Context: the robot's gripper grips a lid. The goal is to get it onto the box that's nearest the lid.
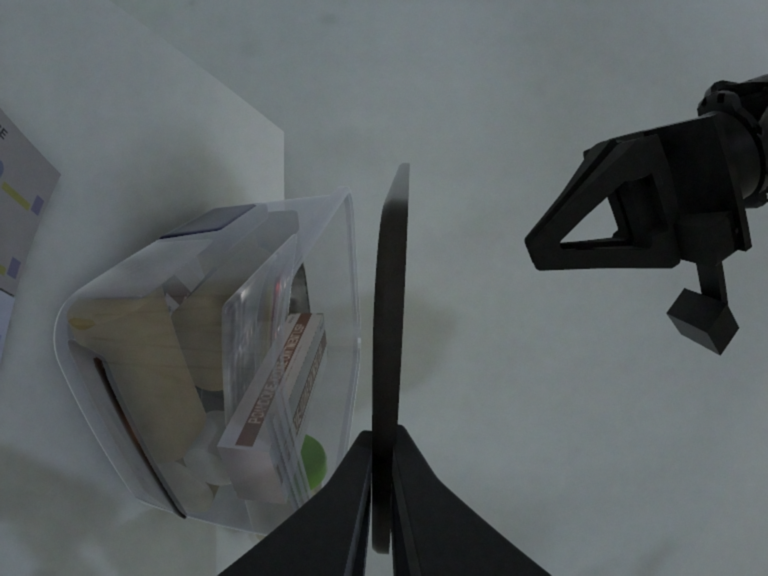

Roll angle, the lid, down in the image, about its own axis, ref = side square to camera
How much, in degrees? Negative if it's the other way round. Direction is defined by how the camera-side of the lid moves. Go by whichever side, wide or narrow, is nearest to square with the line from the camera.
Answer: 27
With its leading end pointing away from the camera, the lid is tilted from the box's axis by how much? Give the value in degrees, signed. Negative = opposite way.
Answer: 1
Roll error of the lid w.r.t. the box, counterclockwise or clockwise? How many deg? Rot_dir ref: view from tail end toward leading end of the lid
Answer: 1° clockwise
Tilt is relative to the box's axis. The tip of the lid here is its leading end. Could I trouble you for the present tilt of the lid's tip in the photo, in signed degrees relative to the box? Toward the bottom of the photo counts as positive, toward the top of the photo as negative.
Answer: -4°
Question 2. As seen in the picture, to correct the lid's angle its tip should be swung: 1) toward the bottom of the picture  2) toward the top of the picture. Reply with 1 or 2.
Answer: 1
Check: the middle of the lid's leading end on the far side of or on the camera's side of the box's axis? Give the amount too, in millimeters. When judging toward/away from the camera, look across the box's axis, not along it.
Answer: Unclear from this view: probably between 16 mm to the camera's side and 1 mm to the camera's side. A closer look or another angle would help.
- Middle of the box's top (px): (341,339)
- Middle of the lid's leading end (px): (390,316)
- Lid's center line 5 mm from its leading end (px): (400,317)
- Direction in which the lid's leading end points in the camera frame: [-1.00, -0.05, 0.05]
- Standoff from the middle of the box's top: 24 mm
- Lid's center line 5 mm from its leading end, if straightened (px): (400,316)
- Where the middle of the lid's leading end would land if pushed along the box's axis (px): (339,317)
